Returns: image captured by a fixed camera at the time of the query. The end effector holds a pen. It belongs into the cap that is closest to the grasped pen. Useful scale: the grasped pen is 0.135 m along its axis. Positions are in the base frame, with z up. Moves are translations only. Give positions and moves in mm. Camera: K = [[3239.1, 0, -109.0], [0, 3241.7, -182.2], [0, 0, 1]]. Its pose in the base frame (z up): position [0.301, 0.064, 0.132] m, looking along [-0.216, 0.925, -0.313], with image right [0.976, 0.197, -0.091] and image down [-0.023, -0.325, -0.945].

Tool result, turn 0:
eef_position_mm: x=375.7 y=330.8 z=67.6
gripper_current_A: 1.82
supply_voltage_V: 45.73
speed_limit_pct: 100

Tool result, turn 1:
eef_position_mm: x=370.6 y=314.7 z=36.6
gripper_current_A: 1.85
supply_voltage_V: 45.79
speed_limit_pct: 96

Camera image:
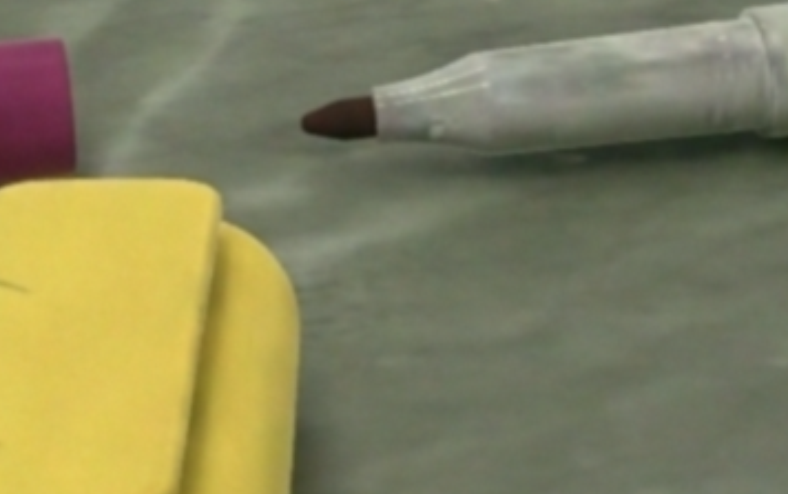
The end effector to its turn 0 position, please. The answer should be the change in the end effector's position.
x=5.1 y=16.1 z=31.0
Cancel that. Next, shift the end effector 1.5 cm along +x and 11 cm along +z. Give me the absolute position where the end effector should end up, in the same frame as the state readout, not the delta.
x=385.6 y=314.7 z=146.6
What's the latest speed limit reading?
96%
